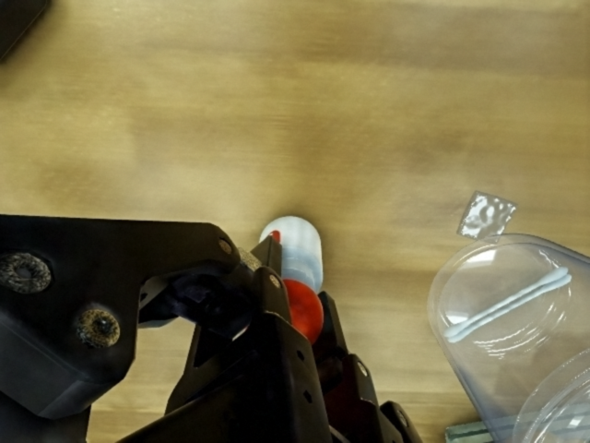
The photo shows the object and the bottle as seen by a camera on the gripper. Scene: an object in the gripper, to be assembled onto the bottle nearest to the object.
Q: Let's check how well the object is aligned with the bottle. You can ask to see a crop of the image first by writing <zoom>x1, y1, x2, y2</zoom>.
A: <zoom>230, 230, 370, 370</zoom>
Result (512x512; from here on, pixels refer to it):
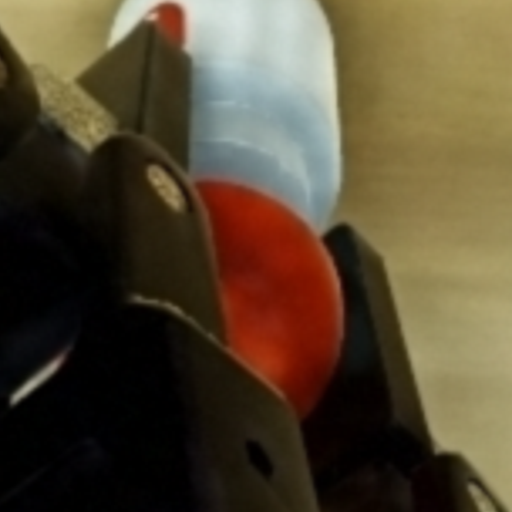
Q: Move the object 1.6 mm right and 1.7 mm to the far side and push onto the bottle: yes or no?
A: No. That move goes the wrong way. Move the object 1.6 mm right and 1.7 mm to the near side. Then push it straight on.
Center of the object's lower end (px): (197, 303)
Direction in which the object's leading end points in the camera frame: [-0.02, -0.32, 0.95]
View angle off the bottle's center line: 31°
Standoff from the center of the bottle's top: 12.5 mm
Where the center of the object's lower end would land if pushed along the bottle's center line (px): (201, 238)
